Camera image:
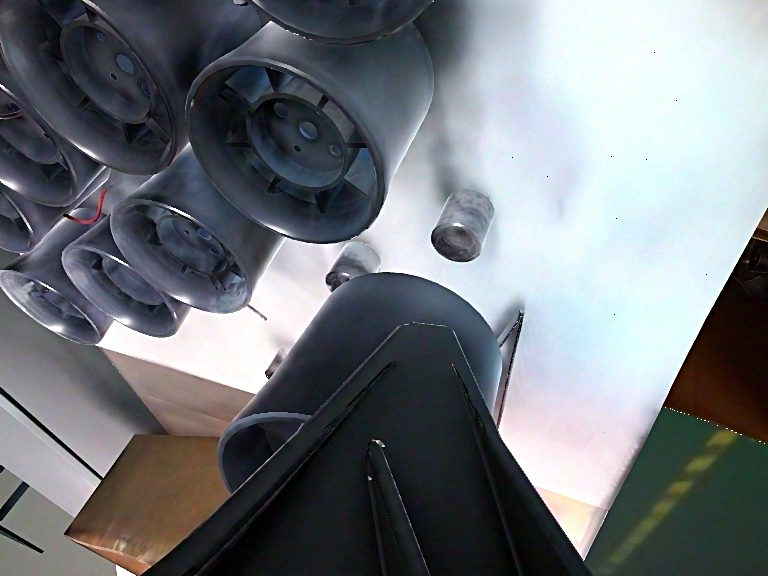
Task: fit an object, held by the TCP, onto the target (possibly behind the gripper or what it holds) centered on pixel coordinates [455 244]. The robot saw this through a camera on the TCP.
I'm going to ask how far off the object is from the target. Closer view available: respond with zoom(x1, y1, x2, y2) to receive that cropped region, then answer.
zoom(200, 110, 580, 490)
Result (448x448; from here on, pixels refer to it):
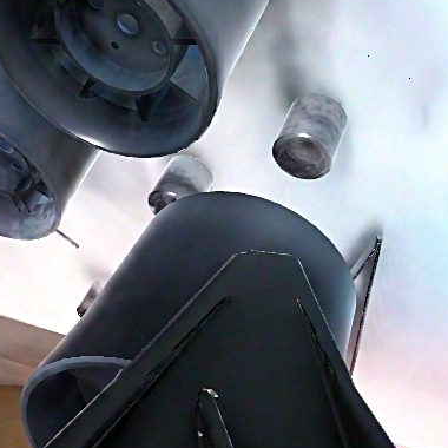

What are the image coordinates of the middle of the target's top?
[300, 158]

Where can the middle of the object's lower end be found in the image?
[244, 282]

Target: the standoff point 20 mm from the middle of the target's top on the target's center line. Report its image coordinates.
[280, 207]

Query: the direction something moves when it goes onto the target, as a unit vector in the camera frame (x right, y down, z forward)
[0.36, -0.71, 0.61]

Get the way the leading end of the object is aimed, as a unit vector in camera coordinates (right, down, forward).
[0.32, -0.58, 0.75]

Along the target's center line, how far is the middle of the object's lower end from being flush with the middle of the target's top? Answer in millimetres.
49.4 mm

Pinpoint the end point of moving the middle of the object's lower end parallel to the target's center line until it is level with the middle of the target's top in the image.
[302, 146]

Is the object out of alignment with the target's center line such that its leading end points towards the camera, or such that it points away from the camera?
away

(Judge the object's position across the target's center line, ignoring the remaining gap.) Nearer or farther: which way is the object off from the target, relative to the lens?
Nearer

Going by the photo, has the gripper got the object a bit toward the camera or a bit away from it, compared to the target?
A bit toward the camera, 4.7 mm.
